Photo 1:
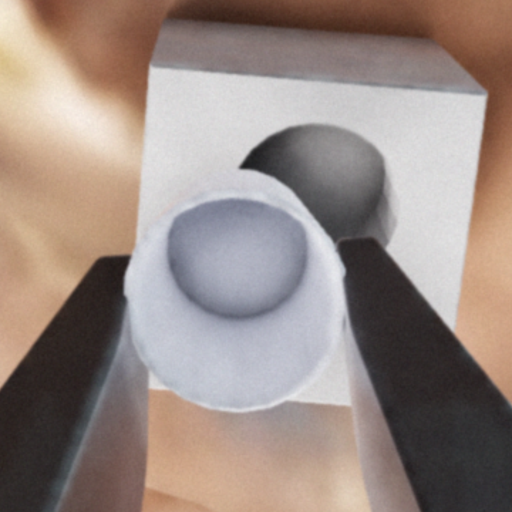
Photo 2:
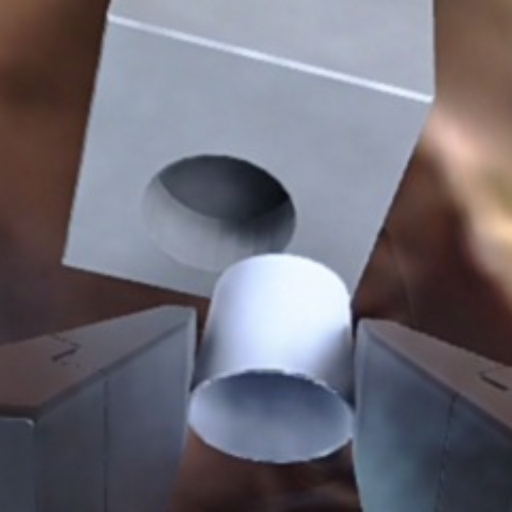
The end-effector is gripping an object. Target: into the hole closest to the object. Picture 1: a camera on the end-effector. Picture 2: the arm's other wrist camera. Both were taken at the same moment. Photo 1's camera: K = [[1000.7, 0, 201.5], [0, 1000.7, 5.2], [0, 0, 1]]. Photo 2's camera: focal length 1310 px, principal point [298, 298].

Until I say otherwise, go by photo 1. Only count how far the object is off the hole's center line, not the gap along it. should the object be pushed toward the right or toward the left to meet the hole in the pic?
toward the right
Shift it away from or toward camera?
Away
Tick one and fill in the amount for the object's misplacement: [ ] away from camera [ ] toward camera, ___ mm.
Toward camera, 1.7 mm
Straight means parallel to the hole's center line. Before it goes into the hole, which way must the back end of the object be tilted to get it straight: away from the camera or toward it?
The back end must be tilted 8° away from the camera.
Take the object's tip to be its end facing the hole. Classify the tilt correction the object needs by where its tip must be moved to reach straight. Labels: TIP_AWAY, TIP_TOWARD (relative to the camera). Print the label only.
TIP_TOWARD
